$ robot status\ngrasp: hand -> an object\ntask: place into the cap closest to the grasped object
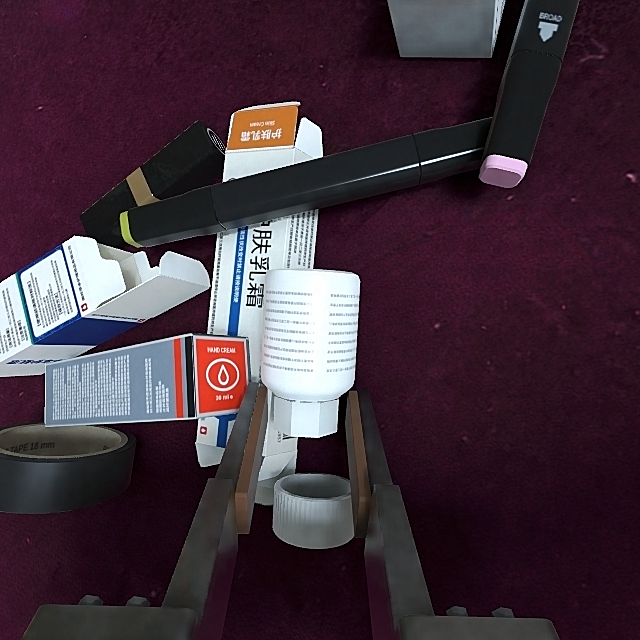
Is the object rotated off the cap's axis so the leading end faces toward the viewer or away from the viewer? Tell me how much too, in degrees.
Away, 7°
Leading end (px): (305, 426)
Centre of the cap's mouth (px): (316, 485)
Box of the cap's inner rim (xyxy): [280, 473, 352, 498]
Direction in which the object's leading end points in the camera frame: [-0.05, 1.00, 0.07]
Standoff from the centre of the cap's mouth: 19.7 mm
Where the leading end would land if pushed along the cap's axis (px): (302, 482)
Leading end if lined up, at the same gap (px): (319, 428)
